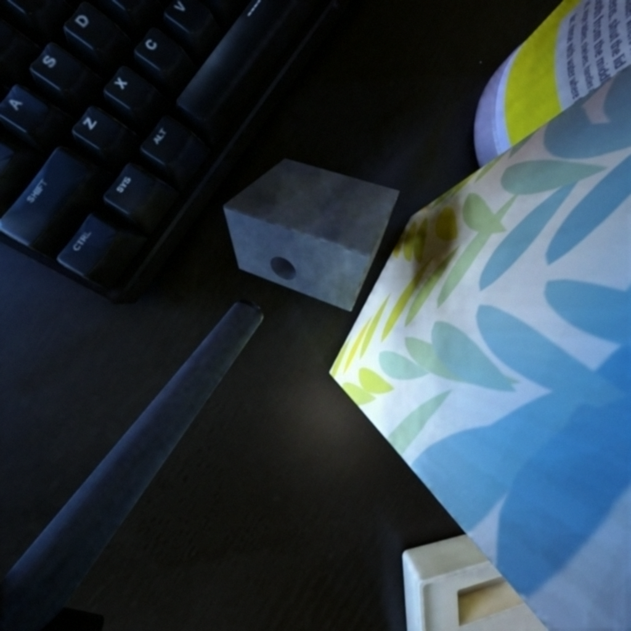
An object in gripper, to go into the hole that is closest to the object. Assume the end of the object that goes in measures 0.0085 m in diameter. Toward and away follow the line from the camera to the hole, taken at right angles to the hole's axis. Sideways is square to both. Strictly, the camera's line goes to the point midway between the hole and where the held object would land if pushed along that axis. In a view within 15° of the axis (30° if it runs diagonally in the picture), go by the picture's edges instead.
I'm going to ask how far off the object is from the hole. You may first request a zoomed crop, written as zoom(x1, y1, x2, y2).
zoom(160, 180, 380, 400)
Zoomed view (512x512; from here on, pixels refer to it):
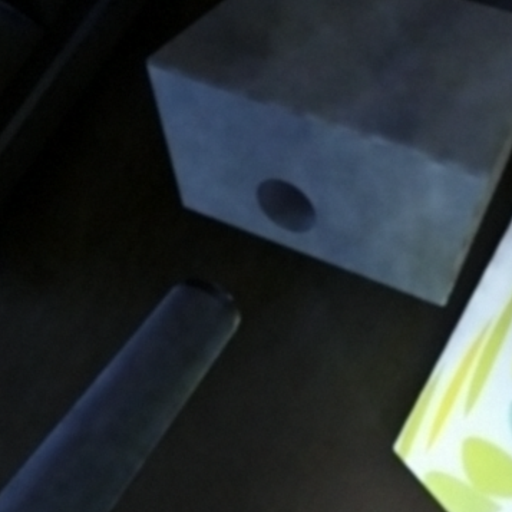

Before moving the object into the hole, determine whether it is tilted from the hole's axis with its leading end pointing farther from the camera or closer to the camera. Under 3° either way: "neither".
farther

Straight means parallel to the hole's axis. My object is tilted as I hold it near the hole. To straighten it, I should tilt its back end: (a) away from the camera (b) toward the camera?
a

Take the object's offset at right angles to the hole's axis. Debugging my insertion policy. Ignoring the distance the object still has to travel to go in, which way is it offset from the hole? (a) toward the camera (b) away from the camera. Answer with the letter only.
a
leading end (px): (219, 290)
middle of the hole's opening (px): (286, 207)
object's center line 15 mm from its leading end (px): (144, 388)
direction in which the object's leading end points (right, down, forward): [0.36, -0.71, 0.61]
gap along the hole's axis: 21 mm
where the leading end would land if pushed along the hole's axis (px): (298, 187)
